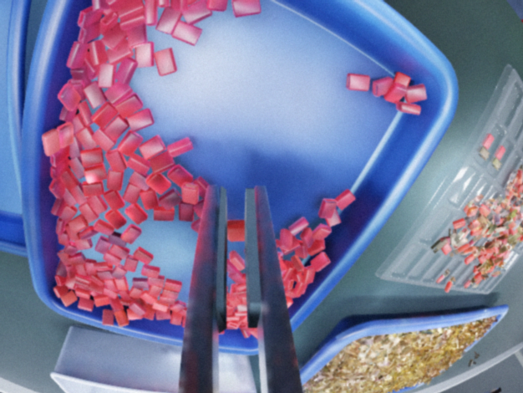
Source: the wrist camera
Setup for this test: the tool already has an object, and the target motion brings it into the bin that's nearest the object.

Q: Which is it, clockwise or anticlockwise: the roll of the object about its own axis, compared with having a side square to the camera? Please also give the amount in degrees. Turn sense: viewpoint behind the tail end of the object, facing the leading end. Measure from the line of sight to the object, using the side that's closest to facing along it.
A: Anticlockwise, 2.4 deg
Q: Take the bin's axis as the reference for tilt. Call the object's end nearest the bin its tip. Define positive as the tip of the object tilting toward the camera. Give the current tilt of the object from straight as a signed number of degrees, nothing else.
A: 24.5
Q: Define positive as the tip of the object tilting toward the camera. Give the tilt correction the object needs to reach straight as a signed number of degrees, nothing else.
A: -24.5
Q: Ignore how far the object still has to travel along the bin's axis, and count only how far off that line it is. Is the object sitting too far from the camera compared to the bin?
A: No
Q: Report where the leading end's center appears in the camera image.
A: (236, 225)
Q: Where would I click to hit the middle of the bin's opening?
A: (201, 221)
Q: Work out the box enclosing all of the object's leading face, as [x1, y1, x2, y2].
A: [226, 218, 246, 231]
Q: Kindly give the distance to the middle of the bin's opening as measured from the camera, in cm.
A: 12.9 cm
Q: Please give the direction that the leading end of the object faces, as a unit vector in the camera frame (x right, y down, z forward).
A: [-0.05, -0.83, 0.55]
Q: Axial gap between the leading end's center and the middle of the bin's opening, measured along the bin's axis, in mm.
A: 14.2 mm
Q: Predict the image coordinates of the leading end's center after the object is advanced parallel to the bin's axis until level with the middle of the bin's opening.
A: (234, 206)
